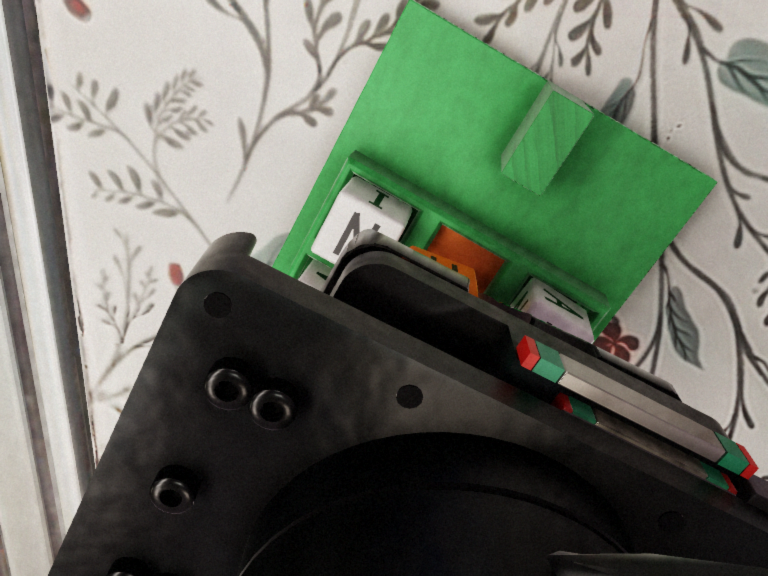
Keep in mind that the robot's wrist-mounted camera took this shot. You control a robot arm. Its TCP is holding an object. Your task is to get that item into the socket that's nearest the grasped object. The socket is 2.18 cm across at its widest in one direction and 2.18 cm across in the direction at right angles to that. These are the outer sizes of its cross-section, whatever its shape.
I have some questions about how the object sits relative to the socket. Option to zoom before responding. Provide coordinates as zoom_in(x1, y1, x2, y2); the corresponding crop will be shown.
zoom_in(290, 170, 520, 400)
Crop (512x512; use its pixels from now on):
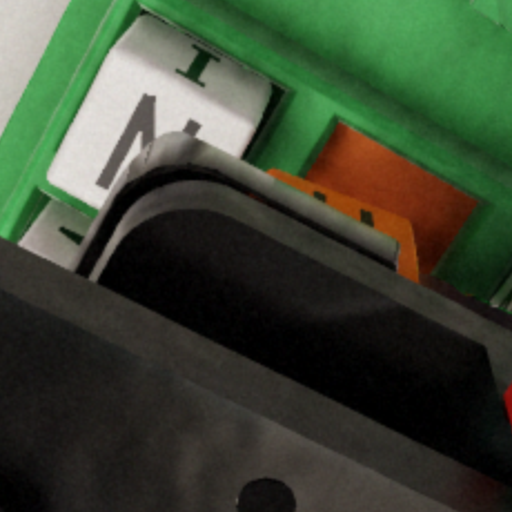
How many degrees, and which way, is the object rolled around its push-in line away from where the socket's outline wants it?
7° counterclockwise.
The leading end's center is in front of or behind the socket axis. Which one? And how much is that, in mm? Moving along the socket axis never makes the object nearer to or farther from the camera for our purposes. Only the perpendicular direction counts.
behind, 1.7 mm
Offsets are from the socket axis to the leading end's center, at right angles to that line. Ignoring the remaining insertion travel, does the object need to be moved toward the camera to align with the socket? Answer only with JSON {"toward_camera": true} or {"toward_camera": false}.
{"toward_camera": true}
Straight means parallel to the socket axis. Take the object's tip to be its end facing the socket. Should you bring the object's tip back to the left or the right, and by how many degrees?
The right, 6°
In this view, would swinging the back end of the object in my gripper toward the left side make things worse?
No
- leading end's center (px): [310, 257]
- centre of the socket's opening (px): [367, 234]
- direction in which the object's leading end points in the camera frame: [0.05, -0.44, 0.90]
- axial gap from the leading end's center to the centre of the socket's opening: 7.9 mm
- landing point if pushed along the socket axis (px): [316, 235]
